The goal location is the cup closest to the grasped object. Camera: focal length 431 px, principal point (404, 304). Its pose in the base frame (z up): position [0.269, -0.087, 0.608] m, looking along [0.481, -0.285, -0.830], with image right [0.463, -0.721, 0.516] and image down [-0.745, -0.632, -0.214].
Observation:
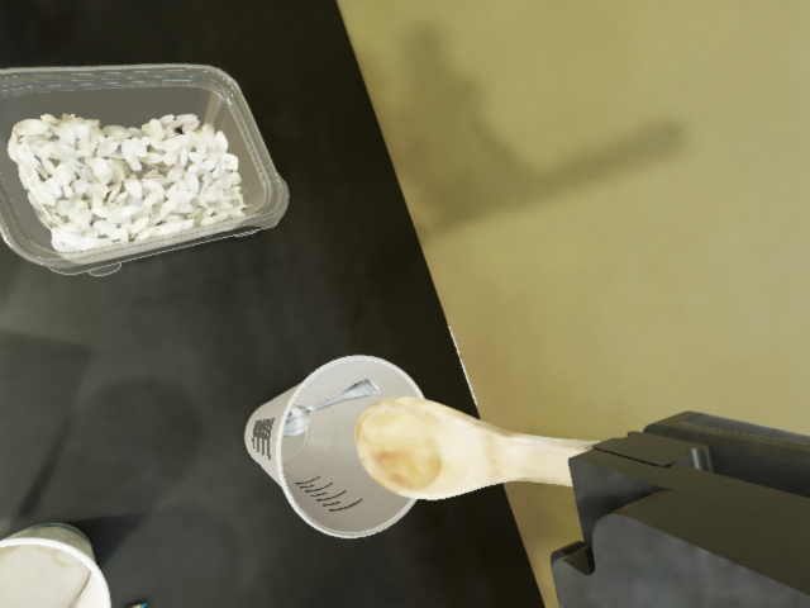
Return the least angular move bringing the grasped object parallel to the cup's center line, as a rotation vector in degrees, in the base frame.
[-8, -3, 0]
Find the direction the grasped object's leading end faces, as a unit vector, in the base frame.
[-0.06, 0.13, -0.99]
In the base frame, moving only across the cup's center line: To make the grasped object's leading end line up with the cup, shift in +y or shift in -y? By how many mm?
-y, 6.4 mm
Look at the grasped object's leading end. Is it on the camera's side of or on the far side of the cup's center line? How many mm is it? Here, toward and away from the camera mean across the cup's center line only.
camera's side, 7.6 mm
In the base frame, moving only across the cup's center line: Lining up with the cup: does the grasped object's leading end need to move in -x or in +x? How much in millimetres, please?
+x, 4.3 mm
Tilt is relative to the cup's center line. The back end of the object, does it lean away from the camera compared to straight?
Yes
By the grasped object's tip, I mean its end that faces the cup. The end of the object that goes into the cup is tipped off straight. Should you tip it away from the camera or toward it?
away
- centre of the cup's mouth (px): (364, 441)
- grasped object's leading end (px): (360, 443)
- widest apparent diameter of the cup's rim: 175 px
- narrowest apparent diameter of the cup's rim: 149 px
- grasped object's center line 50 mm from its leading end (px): (421, 451)
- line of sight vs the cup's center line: 26°
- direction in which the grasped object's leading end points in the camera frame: [-0.63, 0.17, 0.76]
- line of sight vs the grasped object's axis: 34°
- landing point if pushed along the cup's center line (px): (351, 442)
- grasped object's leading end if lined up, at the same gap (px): (373, 442)
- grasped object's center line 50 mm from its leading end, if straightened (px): (408, 449)
